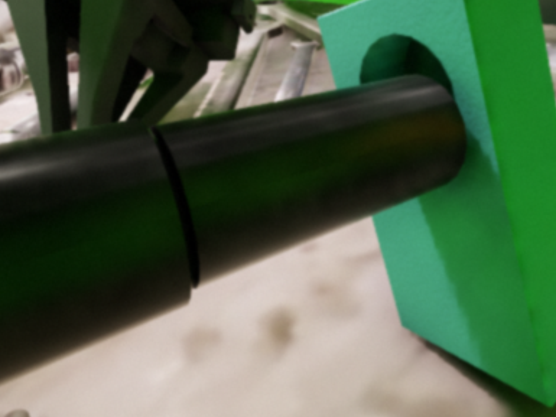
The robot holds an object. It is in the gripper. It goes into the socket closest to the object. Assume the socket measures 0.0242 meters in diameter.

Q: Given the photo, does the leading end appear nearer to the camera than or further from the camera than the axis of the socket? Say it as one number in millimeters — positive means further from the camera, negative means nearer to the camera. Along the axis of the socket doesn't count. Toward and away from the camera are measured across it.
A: -3.0
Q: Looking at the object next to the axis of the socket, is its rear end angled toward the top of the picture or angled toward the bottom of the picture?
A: Up
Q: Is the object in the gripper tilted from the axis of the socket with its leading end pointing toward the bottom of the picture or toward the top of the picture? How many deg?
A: Down, 7.2°
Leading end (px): [421, 131]
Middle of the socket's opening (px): [402, 97]
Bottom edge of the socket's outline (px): [430, 155]
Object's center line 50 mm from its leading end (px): [126, 220]
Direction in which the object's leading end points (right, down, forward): [0.82, -0.21, 0.53]
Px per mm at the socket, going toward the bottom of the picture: 5.2
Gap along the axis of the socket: 2.0 mm
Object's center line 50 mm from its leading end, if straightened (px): [143, 270]
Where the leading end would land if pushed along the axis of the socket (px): [429, 127]
